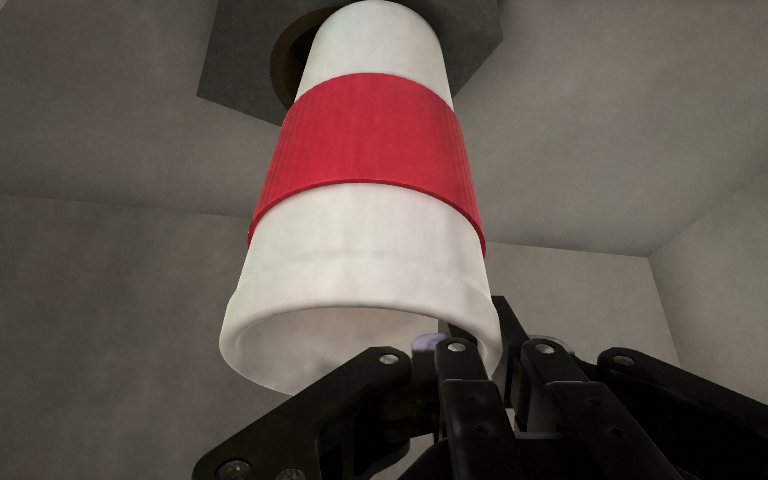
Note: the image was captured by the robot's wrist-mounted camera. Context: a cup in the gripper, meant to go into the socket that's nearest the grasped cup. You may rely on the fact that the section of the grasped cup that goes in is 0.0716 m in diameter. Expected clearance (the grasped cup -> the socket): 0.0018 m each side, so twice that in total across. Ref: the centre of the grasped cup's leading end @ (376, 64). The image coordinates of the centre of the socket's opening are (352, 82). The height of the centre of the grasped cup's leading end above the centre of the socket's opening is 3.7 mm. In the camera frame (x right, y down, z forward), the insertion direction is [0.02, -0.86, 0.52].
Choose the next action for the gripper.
Tilt the cup's tail end 4° away from the viewer, pivoting on its leading end. Shift the cup 12 mm to the left and 16 mm away from the viewer. Then guide it straight in.
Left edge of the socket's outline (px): (283, 77)
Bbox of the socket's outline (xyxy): [283, 19, 421, 132]
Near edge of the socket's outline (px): (355, 19)
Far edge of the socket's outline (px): (351, 131)
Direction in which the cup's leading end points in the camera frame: [0.02, -0.82, 0.58]
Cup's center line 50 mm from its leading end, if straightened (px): (373, 136)
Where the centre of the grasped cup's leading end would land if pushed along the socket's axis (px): (376, 59)
